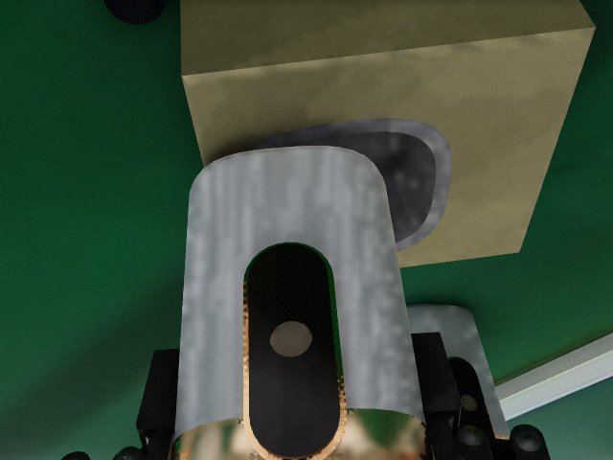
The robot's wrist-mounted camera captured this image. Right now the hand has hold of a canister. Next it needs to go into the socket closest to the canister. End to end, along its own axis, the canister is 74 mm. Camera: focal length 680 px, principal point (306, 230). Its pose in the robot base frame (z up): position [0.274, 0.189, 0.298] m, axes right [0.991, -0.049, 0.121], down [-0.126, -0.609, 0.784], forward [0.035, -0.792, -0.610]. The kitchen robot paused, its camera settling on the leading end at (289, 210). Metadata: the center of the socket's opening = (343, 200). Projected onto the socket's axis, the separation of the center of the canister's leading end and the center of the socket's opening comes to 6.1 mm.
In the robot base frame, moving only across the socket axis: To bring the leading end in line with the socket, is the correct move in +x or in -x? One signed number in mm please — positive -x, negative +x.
-15.0

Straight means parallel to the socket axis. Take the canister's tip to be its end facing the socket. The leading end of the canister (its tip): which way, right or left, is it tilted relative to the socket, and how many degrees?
Right, 3.6°

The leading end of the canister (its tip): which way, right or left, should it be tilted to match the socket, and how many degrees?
Left, 3.6°

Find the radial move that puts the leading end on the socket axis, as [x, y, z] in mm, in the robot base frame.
[15.0, -6.4, 0.0]

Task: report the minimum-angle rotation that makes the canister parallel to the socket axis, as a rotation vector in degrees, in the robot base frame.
[0, 4, 0]

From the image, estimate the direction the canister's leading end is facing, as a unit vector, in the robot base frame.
[0.06, 0.01, -1.00]

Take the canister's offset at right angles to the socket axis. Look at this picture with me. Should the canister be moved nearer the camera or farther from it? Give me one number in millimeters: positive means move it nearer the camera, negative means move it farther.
-7.4 mm

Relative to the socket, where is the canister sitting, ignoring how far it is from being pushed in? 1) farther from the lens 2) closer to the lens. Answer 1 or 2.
2
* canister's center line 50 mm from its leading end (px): (299, 393)
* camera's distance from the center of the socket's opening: 18.4 cm
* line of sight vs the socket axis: 50.6°
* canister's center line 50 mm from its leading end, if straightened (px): (314, 391)
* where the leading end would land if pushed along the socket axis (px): (287, 192)
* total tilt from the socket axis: 3.6°
